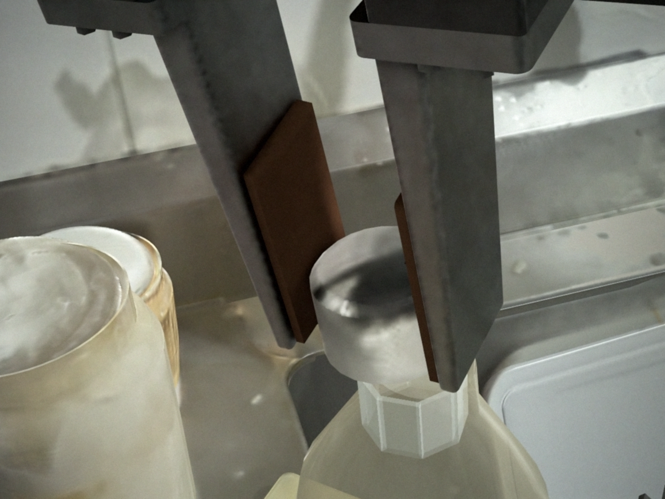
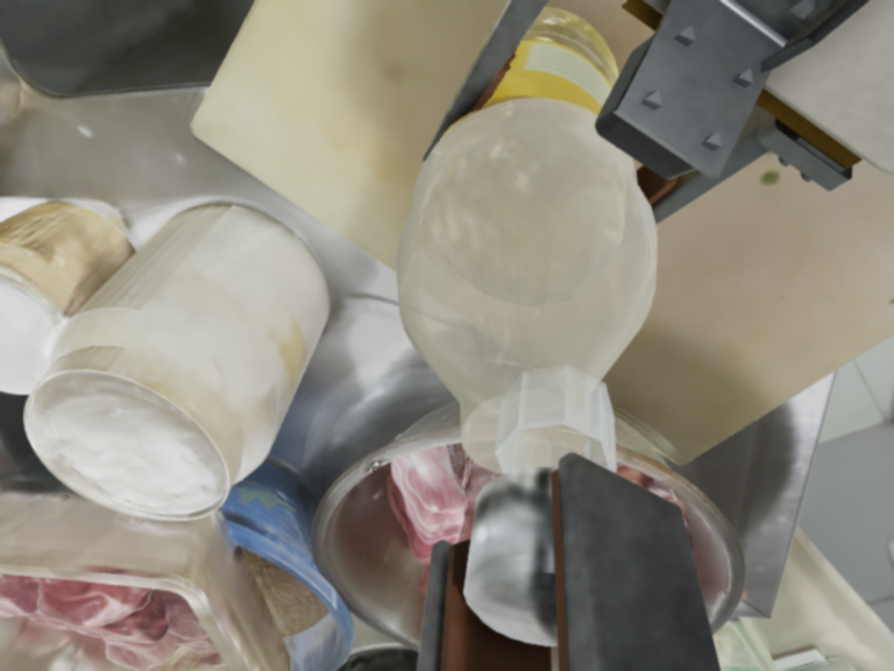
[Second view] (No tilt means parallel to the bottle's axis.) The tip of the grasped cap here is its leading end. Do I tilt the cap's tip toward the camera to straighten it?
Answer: No.
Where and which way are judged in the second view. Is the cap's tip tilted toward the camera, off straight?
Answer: Yes.
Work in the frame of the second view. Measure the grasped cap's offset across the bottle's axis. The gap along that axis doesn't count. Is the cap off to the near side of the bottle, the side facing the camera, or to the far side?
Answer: far
